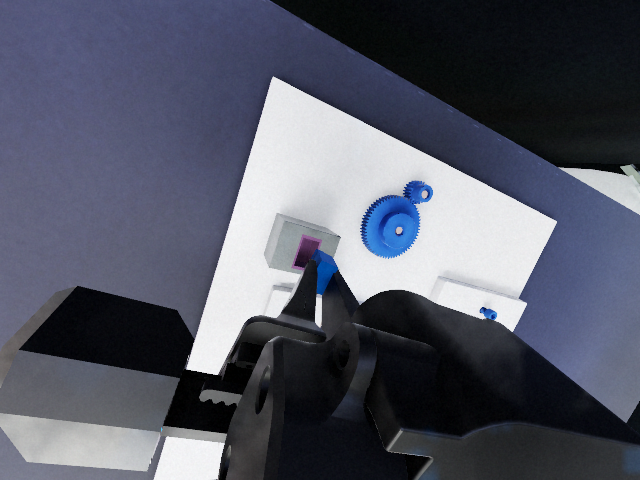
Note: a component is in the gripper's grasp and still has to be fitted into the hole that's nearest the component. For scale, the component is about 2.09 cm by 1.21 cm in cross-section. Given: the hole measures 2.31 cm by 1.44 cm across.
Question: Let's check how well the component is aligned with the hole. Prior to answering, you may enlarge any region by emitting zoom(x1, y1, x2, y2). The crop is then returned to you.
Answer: zoom(250, 200, 350, 300)
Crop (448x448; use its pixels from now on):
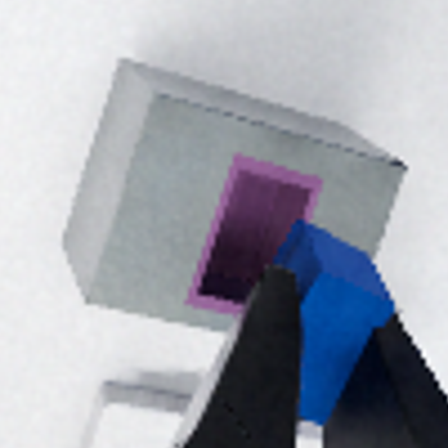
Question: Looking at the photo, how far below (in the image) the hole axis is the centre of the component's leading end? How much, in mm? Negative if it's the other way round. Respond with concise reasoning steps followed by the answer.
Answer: Leading end at (293, 271), hole at (255, 241)
Gap along the axis ≈ 20.6 mm
Pushed straight in, it lands at (257, 231)
Its miss has a component of 10.1 px up in the image
Scale that way ≈ 5.48 px/mm
Offset = 10.1 / 5.48 = 1.8 mm
So: -1.8
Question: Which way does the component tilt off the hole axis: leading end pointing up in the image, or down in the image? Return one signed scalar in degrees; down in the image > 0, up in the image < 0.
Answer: -4
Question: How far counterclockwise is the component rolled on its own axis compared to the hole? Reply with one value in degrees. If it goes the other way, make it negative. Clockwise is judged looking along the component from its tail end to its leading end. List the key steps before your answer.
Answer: Across its leading end, its midline runs from (267, 314) to (319, 227)
Matched to the hole, that would run from (274, 317) to (312, 224)
So it's rolled about 8° clockwise
So: -8
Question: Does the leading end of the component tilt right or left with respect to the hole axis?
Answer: Right
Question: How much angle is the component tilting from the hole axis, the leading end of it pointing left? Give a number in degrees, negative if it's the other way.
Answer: -9
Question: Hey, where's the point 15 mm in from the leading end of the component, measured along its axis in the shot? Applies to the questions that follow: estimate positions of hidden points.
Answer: (308, 315)
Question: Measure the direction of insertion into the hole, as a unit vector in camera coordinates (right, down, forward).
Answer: [-0.32, -0.27, 0.91]
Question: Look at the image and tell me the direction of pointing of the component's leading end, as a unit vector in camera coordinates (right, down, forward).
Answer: [-0.16, -0.35, 0.92]
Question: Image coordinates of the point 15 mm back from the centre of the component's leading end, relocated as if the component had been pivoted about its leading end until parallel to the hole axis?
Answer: (324, 306)
